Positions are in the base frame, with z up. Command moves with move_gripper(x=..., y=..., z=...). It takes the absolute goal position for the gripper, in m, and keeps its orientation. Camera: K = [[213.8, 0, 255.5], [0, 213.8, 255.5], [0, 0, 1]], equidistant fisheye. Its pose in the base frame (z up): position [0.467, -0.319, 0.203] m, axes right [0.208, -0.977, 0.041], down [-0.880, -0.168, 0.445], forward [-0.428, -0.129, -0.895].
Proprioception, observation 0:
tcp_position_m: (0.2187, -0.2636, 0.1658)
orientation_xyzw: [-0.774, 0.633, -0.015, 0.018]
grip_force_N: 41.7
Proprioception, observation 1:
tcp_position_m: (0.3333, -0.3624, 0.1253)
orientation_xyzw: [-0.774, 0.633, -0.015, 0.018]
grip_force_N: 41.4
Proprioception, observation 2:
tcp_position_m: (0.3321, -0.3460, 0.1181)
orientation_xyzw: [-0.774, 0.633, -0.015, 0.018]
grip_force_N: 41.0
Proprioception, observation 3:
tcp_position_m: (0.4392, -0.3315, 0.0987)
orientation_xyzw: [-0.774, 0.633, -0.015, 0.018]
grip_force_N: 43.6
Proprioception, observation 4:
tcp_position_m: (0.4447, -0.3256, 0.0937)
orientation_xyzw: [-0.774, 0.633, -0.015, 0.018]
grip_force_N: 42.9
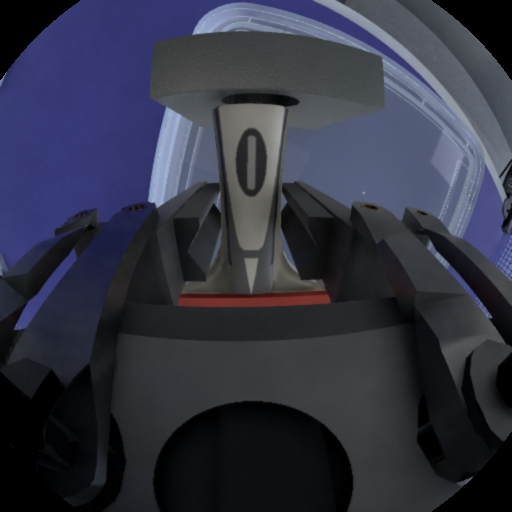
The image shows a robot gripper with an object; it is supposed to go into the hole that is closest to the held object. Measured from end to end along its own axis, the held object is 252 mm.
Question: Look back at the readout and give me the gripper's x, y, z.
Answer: (0.4447, -0.3256, 0.0937)
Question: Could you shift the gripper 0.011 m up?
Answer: move_gripper(x=0.4447, y=-0.3256, z=0.1047)
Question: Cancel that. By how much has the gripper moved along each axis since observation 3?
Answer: (0.0055, 0.0059, -0.0050)
